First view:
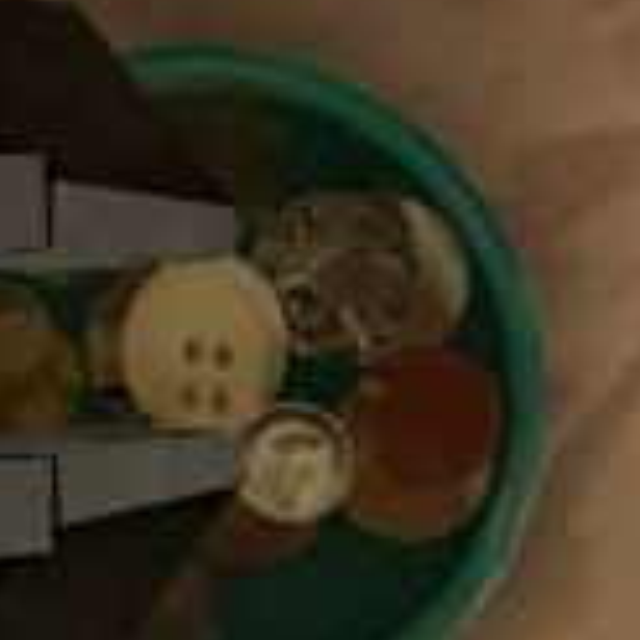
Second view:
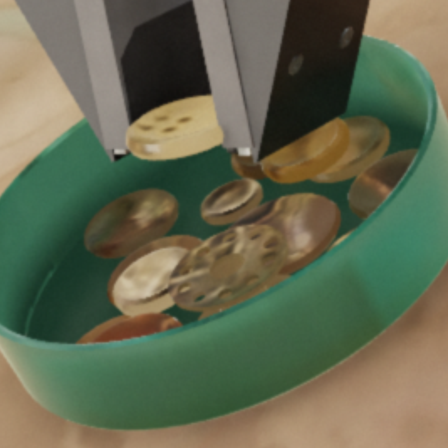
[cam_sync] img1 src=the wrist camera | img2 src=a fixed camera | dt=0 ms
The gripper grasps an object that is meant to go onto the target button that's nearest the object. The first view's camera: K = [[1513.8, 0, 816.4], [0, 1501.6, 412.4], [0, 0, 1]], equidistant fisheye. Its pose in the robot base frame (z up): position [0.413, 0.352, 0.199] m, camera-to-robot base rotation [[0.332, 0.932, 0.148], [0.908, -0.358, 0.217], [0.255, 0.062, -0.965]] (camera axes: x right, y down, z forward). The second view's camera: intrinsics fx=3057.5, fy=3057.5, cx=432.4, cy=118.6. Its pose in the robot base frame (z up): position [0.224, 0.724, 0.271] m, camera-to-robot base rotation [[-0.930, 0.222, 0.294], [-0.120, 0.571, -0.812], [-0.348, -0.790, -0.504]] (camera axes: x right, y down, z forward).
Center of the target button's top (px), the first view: (170, 348)
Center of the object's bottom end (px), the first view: (209, 347)
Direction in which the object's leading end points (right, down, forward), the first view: [-0.05, -0.05, 1.00]
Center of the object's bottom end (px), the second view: (188, 139)
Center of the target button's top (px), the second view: (274, 232)
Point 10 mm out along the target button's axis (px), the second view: (252, 186)
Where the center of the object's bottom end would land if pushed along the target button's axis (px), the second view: (251, 267)
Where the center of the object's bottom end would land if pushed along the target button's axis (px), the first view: (239, 343)

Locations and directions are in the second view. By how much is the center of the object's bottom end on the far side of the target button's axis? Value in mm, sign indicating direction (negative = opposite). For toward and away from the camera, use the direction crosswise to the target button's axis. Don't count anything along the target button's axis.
-7

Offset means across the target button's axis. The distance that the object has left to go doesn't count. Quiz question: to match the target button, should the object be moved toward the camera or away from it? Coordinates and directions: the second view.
Away from it

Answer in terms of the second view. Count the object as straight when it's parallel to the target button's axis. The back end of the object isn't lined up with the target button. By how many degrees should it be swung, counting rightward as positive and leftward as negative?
-9°

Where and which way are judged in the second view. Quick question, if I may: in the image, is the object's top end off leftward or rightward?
It is off 9° rightward.

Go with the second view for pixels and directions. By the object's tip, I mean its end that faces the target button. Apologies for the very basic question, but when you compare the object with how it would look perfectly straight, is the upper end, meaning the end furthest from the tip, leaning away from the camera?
Yes

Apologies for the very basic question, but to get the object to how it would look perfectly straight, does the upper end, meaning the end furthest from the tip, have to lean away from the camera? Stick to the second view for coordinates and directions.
No
